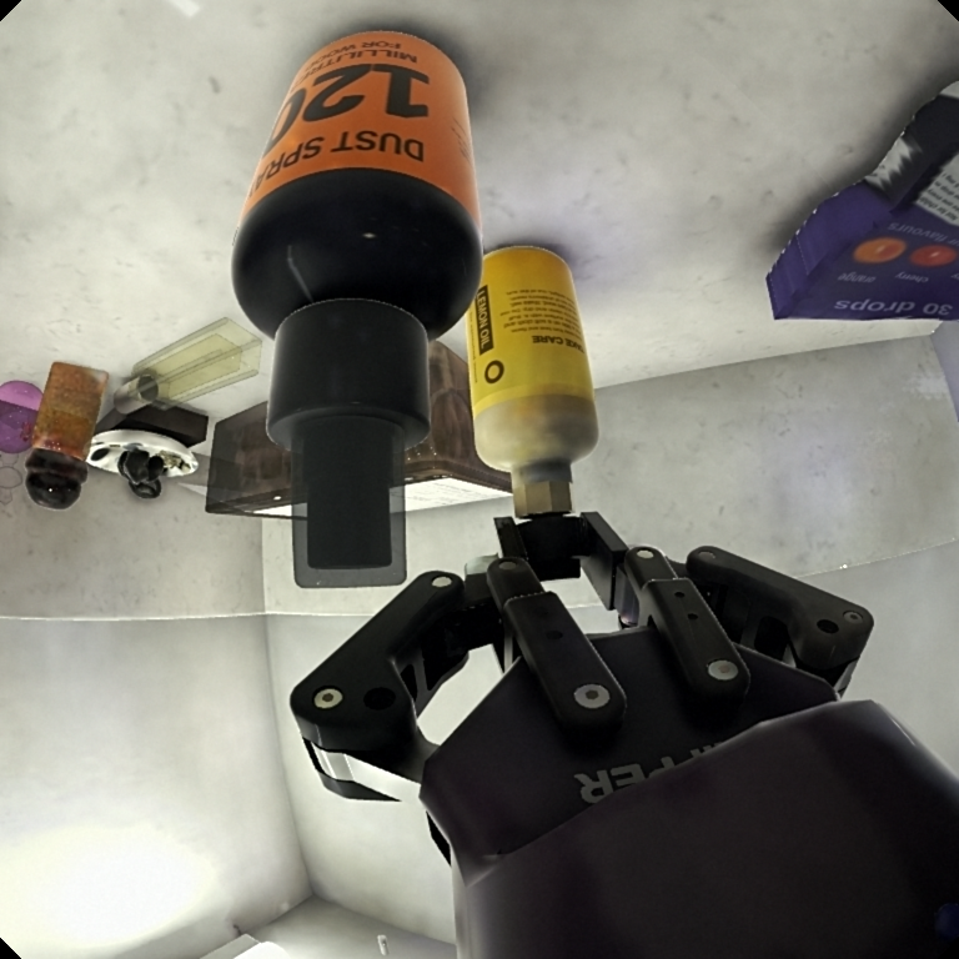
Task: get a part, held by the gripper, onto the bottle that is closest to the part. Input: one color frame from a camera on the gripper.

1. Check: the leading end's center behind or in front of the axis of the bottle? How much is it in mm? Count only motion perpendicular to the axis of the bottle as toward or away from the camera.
Can't tell exactly from this view: somewhere between 11 mm in front and 5 mm behind. A closer look or another angle would help.

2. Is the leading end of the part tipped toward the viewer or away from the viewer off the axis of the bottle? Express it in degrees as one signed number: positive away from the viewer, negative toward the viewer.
5

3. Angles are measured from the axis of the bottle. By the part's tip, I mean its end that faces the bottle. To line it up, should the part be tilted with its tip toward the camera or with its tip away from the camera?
Tilt it 5° with its tip toward the camera.

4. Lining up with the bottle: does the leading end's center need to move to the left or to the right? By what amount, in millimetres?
1 mm left

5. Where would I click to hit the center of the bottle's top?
(545, 515)

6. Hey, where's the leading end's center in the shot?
(548, 524)

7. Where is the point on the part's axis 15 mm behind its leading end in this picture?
(553, 565)

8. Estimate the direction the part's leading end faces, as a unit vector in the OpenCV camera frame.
[-0.08, -0.95, 0.29]

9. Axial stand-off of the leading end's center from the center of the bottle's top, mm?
3 mm

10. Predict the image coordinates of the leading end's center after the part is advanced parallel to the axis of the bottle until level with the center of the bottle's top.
(547, 515)

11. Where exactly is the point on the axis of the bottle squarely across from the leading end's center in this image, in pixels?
(546, 524)

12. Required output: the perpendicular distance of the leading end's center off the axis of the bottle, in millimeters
1
